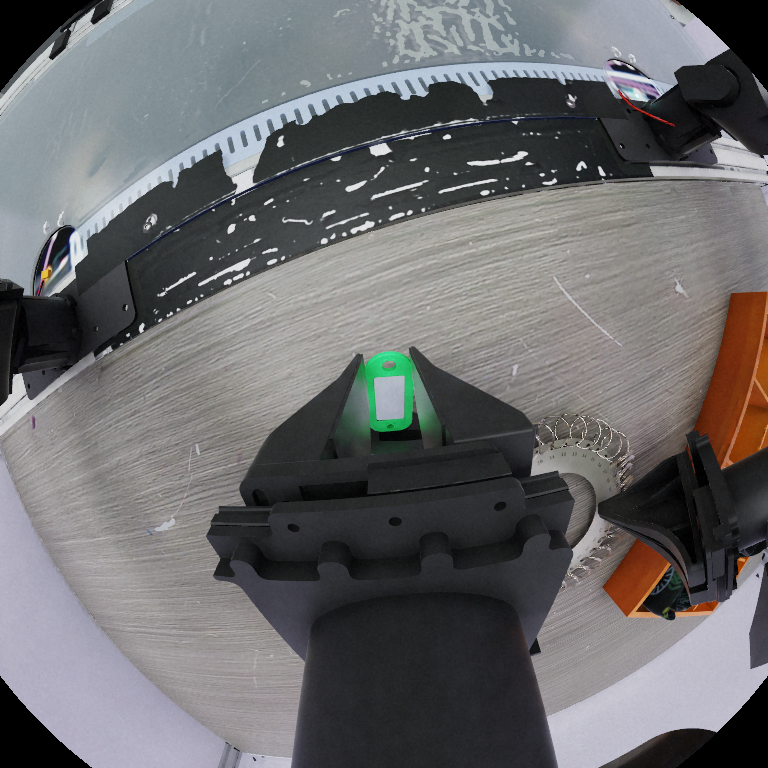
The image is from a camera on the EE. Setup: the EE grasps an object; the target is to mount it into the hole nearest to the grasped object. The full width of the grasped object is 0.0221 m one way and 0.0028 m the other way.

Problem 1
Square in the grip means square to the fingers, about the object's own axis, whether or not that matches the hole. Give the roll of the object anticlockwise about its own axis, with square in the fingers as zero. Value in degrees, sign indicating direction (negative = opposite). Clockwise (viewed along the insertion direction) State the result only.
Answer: 2

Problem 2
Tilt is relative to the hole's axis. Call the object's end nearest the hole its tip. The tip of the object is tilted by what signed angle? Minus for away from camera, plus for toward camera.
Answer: +2°

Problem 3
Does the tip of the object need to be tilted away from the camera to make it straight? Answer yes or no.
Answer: yes

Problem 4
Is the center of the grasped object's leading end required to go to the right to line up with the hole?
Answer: yes
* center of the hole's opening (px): (403, 435)
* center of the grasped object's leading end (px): (390, 429)
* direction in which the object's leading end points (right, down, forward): [0.03, 0.75, 0.66]
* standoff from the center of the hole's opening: 5.2 mm
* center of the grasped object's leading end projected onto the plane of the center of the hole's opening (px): (390, 436)
